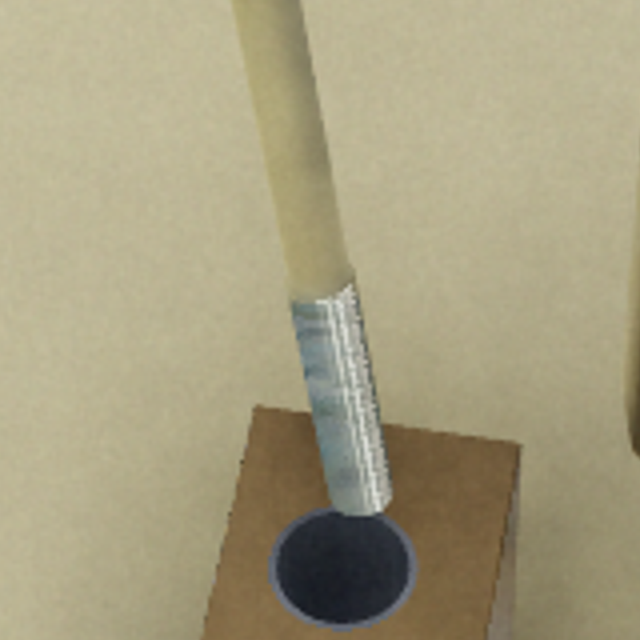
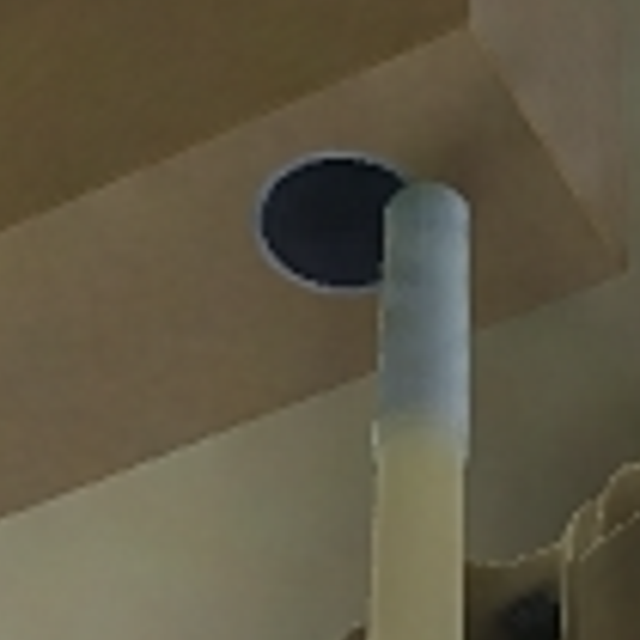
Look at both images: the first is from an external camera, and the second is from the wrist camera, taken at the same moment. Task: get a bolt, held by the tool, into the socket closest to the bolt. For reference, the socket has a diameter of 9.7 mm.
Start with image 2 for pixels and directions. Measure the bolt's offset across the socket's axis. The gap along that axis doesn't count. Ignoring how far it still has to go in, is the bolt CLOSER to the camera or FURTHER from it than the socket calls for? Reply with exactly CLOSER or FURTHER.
CLOSER

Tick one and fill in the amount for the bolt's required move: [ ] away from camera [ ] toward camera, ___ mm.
Away from camera, 2.4 mm

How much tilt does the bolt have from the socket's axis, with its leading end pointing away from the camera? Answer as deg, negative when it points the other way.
8

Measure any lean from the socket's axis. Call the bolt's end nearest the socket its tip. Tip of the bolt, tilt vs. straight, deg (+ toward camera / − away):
-8°

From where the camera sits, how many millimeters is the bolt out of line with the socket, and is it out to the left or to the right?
4.9 mm, to the right

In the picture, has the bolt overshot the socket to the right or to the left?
It has overshot to the right.
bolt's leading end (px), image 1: (362, 496)
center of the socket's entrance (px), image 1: (343, 566)
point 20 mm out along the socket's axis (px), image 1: (337, 414)
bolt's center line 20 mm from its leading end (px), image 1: (327, 318)
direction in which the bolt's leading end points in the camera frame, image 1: [0.00, 0.59, 0.81]
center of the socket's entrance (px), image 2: (343, 224)
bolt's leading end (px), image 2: (427, 211)
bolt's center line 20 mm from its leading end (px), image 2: (421, 406)
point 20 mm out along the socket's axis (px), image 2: (325, 458)
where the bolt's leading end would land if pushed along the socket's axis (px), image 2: (427, 196)
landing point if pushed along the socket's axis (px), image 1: (362, 506)
